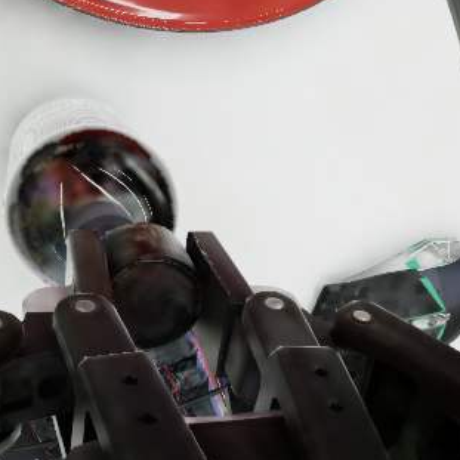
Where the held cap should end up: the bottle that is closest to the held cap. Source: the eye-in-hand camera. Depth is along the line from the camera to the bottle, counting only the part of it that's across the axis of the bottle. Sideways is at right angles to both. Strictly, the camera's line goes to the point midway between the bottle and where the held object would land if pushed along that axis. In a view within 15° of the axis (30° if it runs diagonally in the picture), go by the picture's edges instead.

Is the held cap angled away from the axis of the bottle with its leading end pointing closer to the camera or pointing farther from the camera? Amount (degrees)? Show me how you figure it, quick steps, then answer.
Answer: If it were straight, the held cap would be seen about 24° from end-on
It's seen about 30° from end-on
Its back end leans 30 - 24 = 6° farther from the camera, so its leading end points closer to the camera
Answer: closer, 6°

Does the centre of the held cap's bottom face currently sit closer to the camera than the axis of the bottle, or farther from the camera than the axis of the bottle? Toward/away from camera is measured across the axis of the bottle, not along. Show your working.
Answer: Leading end at (137, 267), bottle at (108, 253)
Gap along the axis ≈ 8.3 mm
Pushed straight on, it lands at (132, 256)
Its miss has a component of 12.3 px farther from the camera
Scale that way ≈ 3.34 px/mm
Offset = 12.3 / 3.34 = 3.7 mm
Answer: farther
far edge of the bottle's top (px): (122, 287)
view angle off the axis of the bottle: 22°
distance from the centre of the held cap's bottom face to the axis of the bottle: 6.9 mm
